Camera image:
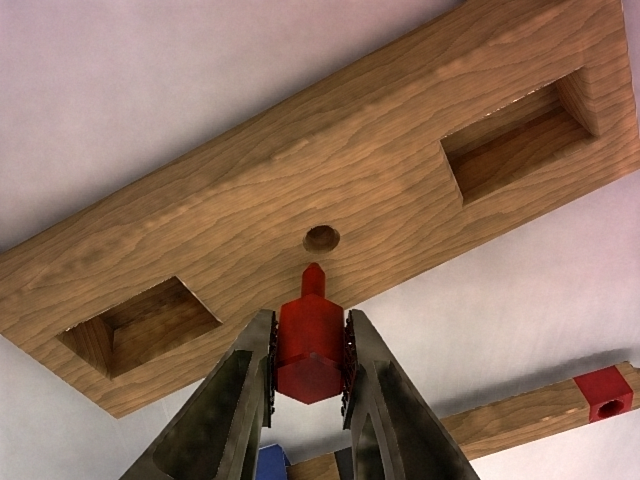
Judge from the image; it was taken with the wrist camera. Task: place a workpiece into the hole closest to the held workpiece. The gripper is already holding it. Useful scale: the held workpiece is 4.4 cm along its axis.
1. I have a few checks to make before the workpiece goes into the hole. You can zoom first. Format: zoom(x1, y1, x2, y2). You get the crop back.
zoom(220, 170, 390, 340)
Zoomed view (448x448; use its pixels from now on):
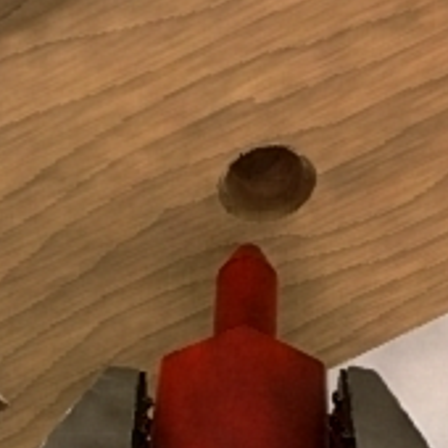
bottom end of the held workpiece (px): (248,253)
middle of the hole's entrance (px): (266,184)
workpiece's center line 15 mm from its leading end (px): (244,343)
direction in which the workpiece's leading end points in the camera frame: [0.02, -0.60, 0.80]
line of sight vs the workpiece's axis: 39°
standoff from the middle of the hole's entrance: 1.4 mm
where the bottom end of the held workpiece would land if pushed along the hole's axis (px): (246,245)
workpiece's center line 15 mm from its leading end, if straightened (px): (274,345)
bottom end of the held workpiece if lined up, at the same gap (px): (269,191)

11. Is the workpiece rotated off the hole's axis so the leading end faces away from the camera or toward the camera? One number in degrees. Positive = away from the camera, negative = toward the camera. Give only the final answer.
+5

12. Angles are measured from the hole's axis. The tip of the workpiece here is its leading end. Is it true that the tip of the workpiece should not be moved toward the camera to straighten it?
No

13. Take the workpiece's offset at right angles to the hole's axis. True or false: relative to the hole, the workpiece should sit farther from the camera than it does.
False

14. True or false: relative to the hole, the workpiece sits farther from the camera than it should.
True

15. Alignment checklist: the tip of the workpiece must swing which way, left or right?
left

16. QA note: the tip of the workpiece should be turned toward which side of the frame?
Left
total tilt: 12°
